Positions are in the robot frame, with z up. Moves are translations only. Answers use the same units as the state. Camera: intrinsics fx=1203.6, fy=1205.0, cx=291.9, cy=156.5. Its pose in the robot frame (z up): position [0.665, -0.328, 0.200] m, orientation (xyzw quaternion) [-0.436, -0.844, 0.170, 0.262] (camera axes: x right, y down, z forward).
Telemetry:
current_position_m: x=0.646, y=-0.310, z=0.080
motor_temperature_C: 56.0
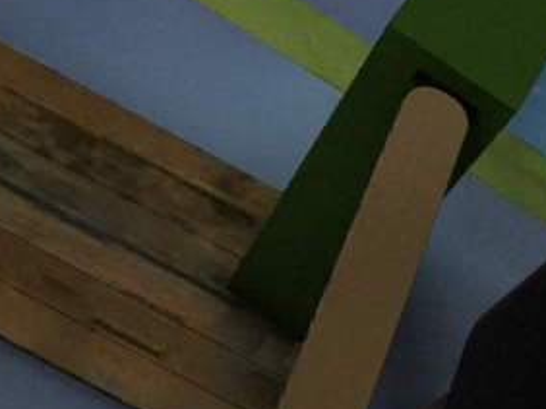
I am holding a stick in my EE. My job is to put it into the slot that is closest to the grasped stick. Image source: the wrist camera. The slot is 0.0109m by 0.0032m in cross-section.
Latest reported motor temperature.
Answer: 56.0 C
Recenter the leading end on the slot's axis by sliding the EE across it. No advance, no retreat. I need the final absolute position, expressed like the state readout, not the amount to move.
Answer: x=0.646, y=-0.310, z=0.076
